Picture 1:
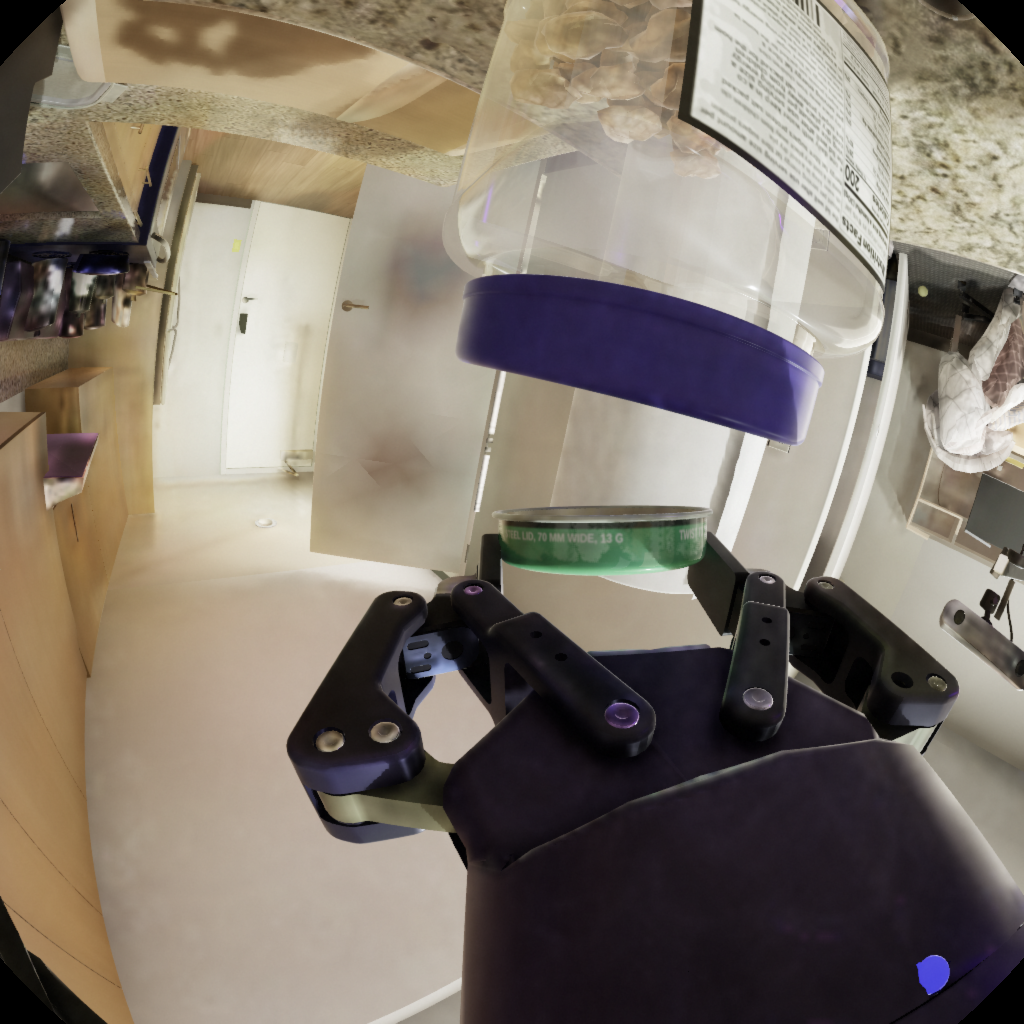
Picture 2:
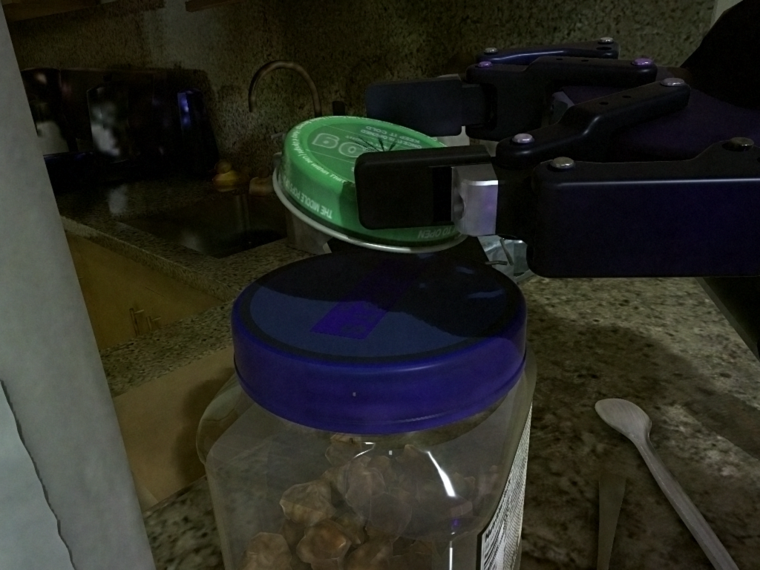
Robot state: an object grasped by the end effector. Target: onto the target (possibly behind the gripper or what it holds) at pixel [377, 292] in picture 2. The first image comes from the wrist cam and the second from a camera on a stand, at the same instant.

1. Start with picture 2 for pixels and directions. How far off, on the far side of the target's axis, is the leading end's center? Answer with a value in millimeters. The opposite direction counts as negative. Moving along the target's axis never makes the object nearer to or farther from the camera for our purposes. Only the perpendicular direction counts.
-0.2
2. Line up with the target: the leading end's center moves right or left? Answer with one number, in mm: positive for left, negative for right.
0.4
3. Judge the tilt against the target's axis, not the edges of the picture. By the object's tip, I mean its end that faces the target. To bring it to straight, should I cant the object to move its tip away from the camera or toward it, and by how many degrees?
Tip toward the camera, 13°
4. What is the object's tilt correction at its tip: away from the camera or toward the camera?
The tip needs 13° toward the camera.
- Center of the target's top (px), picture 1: (629, 396)
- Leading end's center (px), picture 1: (602, 509)
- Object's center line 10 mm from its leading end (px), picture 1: (602, 538)
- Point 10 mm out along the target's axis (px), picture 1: (622, 426)
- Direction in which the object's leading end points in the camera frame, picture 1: [-0.02, -1.00, -0.04]
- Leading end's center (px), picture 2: (375, 195)
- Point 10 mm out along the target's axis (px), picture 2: (376, 269)
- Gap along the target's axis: 38.8 mm
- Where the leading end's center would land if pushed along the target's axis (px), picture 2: (378, 292)
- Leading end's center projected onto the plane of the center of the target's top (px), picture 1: (630, 396)
